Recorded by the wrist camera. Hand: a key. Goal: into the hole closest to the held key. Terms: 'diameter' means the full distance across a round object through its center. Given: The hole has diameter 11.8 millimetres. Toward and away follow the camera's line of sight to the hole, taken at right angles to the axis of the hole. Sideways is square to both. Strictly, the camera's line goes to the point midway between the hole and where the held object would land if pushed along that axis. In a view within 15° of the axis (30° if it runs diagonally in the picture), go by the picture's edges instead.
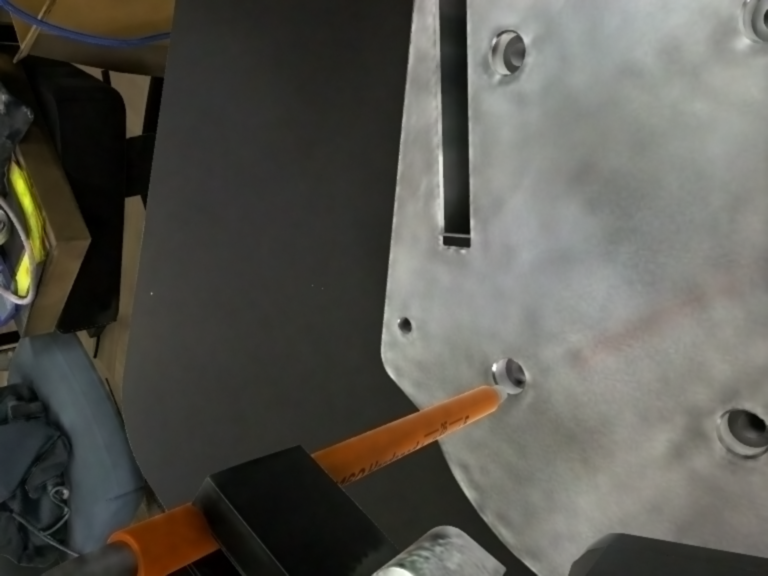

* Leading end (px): x=500, y=392
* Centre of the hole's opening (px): x=508, y=376
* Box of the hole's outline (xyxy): [493, 359, 524, 394]
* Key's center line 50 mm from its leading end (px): x=429, y=424
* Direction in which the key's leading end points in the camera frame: [0.49, -0.02, 0.87]
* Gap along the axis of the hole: 11.7 mm
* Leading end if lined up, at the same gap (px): x=487, y=386
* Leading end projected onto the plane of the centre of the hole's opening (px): x=522, y=382
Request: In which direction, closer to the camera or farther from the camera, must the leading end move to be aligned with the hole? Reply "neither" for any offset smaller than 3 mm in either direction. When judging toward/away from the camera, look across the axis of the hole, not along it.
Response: Farther
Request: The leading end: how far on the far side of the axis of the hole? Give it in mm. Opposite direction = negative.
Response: -3.9
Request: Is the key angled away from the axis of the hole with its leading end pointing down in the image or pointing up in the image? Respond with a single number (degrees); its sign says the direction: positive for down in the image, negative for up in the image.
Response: 1
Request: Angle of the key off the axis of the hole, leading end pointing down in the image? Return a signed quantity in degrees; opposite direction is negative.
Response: 1
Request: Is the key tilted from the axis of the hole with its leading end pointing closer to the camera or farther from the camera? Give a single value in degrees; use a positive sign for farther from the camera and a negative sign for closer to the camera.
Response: 18
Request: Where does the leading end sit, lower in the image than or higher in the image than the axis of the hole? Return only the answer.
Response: Lower
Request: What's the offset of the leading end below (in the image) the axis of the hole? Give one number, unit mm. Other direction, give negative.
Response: 3.4
